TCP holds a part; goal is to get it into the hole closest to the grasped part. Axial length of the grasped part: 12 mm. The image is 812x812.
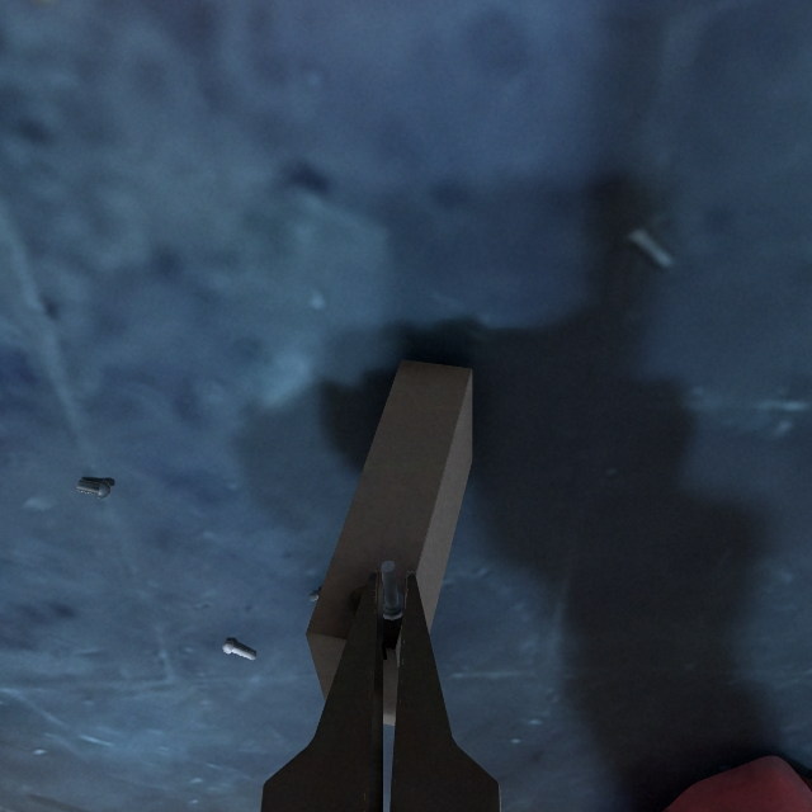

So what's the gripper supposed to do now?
Swing the part's back end 6° nearer to the camera, pivoting on its leading end. Move the part 4.0 mm to the left and 3.0 mm further from the camera. Then slide it straight in.
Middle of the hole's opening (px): (365, 602)
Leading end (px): (393, 612)
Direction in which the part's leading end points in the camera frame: [0.06, 0.75, 0.66]
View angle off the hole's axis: 31°
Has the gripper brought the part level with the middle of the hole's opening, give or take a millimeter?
Yes
